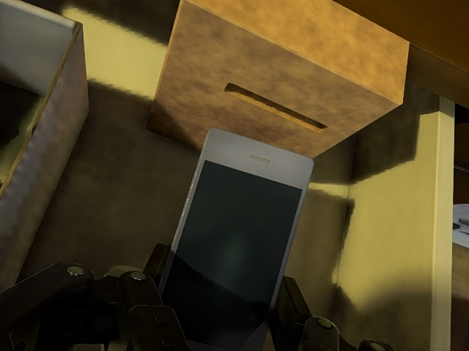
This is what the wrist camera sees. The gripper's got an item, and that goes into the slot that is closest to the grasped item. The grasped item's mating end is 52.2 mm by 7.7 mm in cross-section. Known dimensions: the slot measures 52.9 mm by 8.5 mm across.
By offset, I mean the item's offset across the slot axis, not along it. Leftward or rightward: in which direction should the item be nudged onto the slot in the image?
Rightward
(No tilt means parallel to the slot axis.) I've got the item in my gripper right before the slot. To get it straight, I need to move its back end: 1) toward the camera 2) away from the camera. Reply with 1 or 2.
1
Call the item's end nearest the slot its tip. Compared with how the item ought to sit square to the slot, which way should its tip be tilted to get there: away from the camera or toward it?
Away from the camera
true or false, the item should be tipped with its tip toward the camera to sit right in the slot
false
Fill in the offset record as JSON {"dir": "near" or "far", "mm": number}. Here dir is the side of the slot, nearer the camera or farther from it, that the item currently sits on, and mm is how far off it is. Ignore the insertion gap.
{"dir": "far", "mm": 4.2}
